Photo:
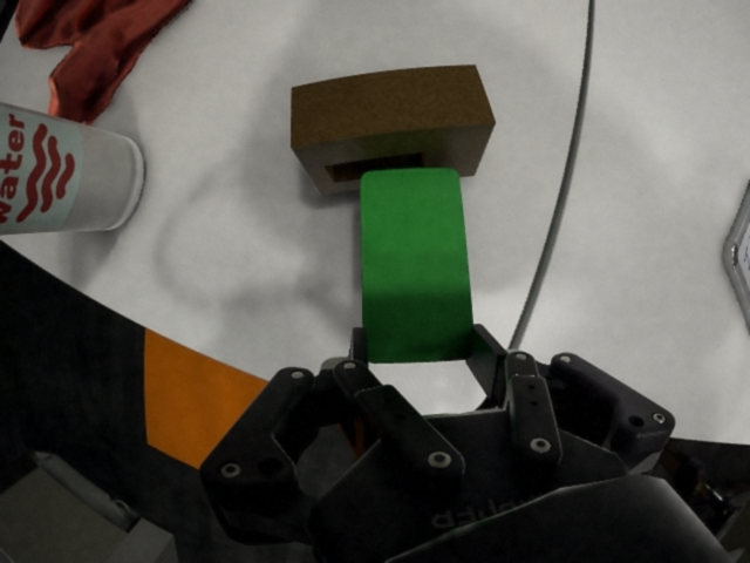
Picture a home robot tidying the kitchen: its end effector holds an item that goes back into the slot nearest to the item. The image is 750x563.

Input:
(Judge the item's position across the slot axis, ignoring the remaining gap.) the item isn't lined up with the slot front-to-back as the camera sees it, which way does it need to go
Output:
forward, toward the camera
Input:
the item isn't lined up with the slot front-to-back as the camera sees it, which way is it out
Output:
back, away from the camera
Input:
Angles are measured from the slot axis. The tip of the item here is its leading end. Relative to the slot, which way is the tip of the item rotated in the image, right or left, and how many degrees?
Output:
Right, 4 degrees
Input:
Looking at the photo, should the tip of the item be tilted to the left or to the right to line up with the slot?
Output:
To the left.
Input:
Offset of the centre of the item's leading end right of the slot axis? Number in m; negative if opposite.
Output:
0.0178
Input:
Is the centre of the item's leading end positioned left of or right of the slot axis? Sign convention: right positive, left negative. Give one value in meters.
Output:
0.0178
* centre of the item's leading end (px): (409,176)
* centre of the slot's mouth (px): (376,167)
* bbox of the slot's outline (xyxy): [324, 152, 426, 183]
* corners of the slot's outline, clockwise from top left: (324,166), (426,152), (424,171), (332,183)
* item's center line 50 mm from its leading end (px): (414,260)
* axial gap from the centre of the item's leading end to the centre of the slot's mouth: 0.0049 m
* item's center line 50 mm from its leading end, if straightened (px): (421,260)
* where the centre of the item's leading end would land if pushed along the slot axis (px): (408,169)
